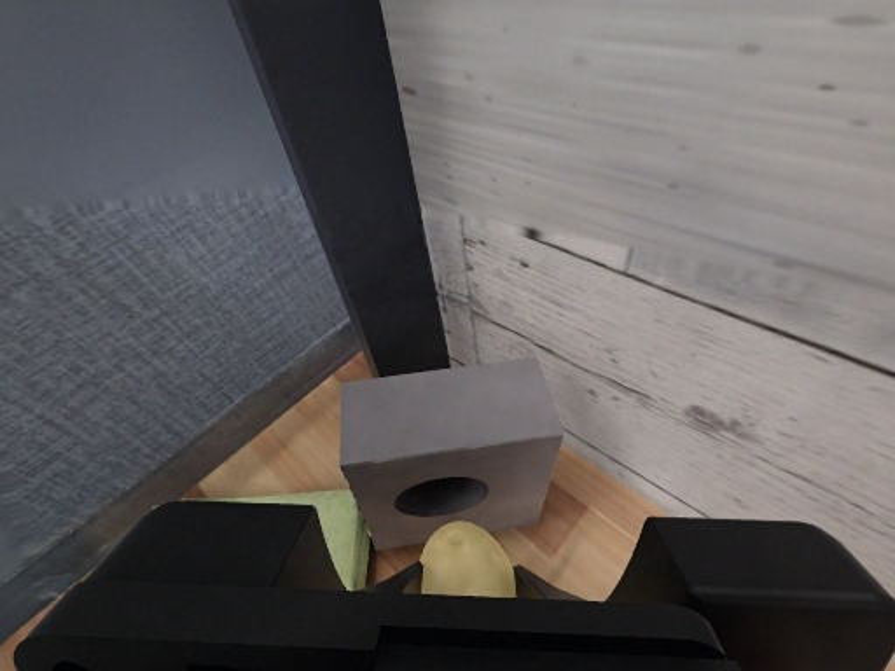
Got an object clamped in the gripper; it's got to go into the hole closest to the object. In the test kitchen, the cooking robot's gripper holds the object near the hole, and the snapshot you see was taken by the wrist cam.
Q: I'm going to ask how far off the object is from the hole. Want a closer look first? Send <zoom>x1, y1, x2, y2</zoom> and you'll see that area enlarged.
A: <zoom>350, 440, 550, 640</zoom>
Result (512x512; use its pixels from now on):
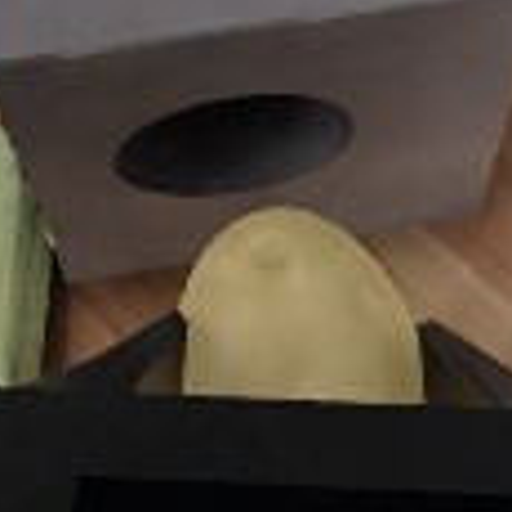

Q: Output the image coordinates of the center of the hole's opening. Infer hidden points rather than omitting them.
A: [235, 149]

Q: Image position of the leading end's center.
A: [261, 211]

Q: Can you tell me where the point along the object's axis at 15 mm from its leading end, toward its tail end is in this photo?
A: [287, 332]

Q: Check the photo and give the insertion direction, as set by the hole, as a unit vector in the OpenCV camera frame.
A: [-0.15, -0.72, 0.68]

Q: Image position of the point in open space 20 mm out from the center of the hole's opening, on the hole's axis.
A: [256, 293]

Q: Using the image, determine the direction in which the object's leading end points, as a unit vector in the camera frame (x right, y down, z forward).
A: [-0.21, -0.80, 0.55]

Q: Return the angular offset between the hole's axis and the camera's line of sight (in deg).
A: 67°

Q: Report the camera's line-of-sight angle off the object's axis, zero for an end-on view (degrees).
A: 79°

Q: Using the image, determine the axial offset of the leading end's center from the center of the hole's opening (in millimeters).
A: 11.5 mm

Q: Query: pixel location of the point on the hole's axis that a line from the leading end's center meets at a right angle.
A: [246, 228]

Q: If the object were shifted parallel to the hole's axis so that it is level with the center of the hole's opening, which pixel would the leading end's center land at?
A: [249, 131]

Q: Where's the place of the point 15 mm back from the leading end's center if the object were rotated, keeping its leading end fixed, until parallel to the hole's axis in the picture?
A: [279, 330]

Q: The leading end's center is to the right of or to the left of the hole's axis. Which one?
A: Right

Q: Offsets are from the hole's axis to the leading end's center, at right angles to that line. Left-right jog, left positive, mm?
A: 2.4 mm

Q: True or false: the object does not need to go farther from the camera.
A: False

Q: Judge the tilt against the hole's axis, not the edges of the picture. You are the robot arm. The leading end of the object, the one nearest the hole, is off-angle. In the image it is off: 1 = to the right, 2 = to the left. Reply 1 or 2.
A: 2

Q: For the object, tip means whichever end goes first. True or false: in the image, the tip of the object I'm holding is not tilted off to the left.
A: False

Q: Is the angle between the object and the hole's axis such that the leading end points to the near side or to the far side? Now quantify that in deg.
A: Near side, 9°
